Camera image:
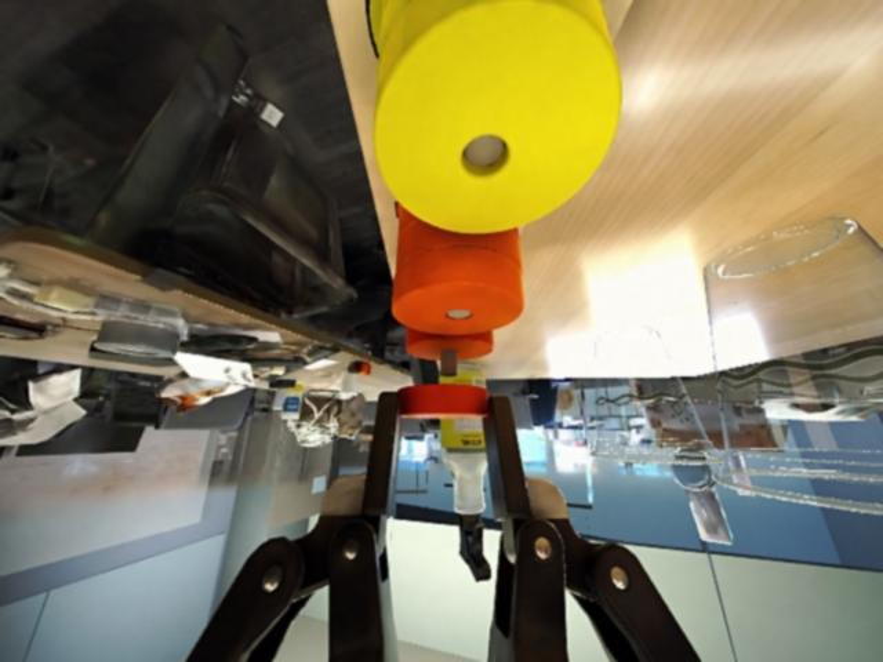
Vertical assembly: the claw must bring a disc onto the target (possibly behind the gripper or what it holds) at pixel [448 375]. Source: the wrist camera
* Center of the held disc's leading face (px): [442, 390]
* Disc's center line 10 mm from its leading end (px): [442, 416]
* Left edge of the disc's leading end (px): [397, 390]
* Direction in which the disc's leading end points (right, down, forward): [0.00, -0.94, 0.33]
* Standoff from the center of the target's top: 6 mm
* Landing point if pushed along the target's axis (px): [442, 376]
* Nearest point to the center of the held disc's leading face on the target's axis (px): [449, 389]
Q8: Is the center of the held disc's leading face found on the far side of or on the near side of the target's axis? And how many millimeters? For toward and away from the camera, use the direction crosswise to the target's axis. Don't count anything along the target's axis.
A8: Hard to tell from this view: probably between 2 mm to the near side and 12 mm to the far side. A closer look or another angle would help.
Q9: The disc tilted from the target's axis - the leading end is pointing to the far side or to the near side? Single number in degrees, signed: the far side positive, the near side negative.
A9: 1
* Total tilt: 1°
